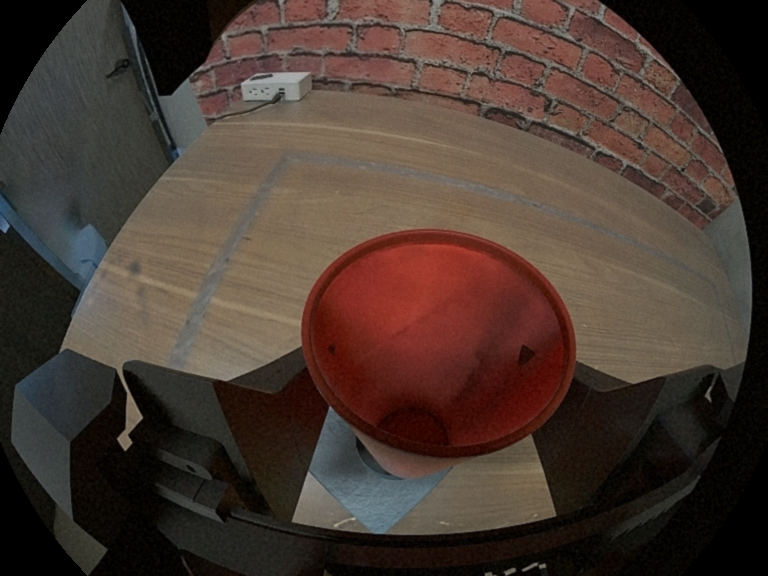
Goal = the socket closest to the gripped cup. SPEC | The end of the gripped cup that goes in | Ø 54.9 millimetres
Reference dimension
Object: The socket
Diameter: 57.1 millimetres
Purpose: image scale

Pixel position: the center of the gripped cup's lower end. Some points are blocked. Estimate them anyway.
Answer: (410, 442)
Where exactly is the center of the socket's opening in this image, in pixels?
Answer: (397, 441)
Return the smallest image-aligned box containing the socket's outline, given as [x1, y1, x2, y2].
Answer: [355, 401, 437, 480]
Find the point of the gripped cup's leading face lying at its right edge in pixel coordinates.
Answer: (448, 439)
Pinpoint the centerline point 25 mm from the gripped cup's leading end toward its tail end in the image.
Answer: (413, 432)
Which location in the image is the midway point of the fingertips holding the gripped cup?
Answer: (424, 345)
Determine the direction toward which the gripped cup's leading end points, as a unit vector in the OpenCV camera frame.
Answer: [0.01, 0.71, 0.71]
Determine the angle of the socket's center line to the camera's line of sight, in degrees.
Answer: 8
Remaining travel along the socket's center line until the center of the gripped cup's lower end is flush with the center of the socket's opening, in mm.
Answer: Hard to tell from nearly end-on: roughly 1 to 23 mm. A side view would settle it.
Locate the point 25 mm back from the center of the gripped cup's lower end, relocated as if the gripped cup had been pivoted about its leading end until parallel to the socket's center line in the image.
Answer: (418, 443)
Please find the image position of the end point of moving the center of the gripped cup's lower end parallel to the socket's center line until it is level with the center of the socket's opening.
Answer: (408, 442)
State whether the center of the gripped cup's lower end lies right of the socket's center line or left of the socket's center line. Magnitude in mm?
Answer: 7.6 mm right
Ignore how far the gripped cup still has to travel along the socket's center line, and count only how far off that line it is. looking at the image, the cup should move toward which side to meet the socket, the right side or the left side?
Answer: the left side
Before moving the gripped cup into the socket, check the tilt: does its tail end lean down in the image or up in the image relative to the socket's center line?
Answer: up
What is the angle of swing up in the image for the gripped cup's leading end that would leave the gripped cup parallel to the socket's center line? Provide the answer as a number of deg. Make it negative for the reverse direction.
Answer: +16
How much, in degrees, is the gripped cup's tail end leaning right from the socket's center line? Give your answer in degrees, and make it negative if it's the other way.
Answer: -6
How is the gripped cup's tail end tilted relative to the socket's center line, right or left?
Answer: left
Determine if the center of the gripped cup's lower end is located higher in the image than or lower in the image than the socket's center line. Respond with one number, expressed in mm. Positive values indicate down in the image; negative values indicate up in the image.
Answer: +0.9
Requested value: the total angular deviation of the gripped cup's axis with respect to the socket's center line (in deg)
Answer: 17
